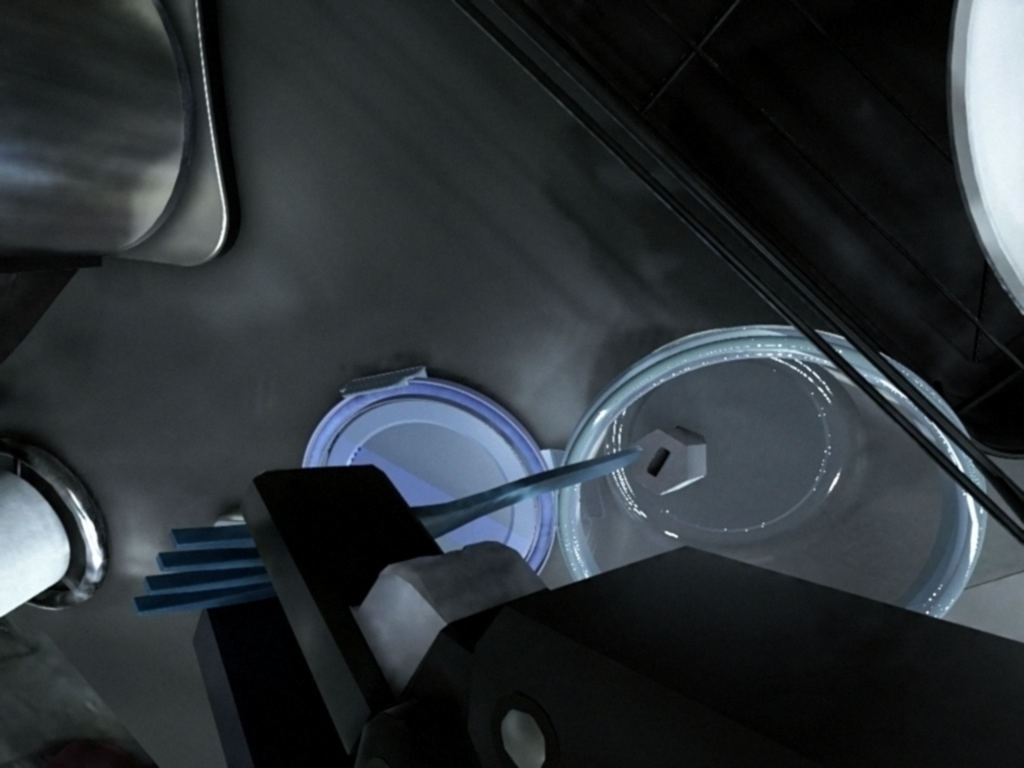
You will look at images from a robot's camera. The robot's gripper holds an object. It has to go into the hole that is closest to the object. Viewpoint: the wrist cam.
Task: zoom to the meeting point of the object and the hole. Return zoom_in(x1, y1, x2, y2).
zoom_in(570, 390, 670, 490)
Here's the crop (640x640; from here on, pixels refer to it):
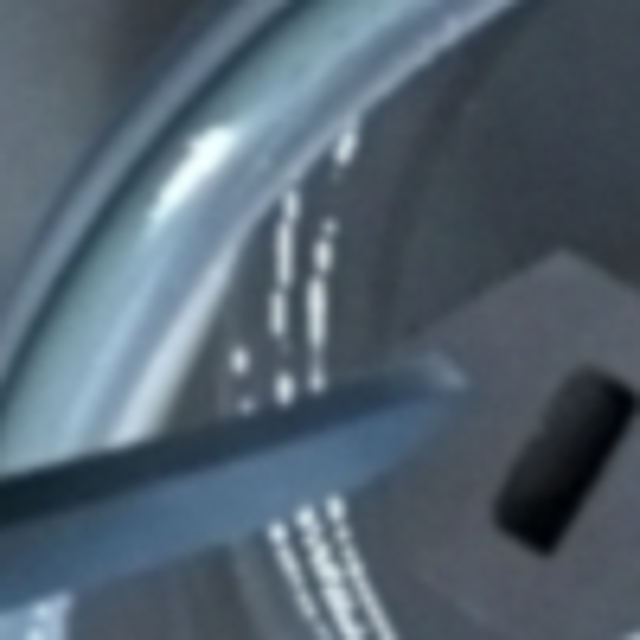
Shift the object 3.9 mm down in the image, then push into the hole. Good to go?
No. Swing the object's tail end 3° up in the image and 2° closer to the camera, pivoting on its leading end. Twist it 17° counterclockwise, as seen from its tail end. Then make that move, and slide it straight in.
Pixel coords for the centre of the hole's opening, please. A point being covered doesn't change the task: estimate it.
(563, 458)
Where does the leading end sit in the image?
(421, 413)
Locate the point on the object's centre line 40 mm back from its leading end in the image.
(129, 494)
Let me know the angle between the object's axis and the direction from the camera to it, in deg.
22°
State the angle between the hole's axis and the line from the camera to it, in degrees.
18°
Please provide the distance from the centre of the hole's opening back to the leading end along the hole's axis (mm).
24.0 mm
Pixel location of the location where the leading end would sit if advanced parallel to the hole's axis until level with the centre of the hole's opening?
(545, 399)
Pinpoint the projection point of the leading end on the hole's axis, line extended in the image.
(440, 477)
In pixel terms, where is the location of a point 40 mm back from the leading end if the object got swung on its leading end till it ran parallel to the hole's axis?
(150, 442)
